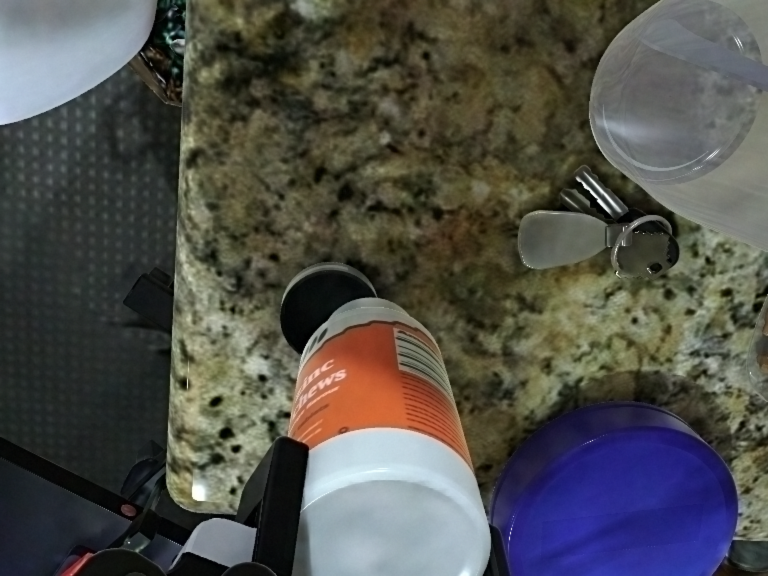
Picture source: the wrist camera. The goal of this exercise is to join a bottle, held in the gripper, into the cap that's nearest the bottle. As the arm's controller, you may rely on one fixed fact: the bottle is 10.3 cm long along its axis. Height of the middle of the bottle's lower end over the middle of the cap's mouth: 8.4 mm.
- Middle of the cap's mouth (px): (330, 318)
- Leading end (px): (369, 341)
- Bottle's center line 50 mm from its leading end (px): (374, 418)
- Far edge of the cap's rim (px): (337, 361)
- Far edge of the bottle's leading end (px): (375, 381)
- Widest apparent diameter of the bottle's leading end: 95 px
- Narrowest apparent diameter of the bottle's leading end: 84 px
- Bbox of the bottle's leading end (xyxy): [322, 297, 417, 381]
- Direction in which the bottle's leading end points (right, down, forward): [-0.05, -0.39, 0.92]
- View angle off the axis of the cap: 20.6°
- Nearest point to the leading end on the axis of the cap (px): (331, 326)
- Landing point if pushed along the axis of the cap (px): (368, 332)

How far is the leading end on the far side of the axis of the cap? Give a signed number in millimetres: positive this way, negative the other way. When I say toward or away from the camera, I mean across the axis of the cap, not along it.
8

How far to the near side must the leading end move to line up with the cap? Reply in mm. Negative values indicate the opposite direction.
8

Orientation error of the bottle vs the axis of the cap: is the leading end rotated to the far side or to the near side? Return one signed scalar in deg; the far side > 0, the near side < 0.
-5.0

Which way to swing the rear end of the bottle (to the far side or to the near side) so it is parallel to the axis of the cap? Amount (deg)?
Near side, 5.0°

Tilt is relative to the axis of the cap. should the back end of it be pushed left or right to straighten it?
right
